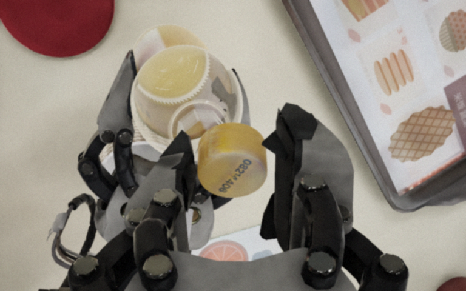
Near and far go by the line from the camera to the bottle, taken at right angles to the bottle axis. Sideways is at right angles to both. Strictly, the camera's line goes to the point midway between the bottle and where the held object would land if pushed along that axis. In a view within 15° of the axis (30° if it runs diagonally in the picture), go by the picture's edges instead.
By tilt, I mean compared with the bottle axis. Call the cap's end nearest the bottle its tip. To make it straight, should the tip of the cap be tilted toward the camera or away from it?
The tip should be tilted 14.9° away from the camera.

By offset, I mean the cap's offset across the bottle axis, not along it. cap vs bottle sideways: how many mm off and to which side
9.5 mm, right

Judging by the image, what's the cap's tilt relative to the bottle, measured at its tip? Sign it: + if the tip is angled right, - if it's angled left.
19.3°
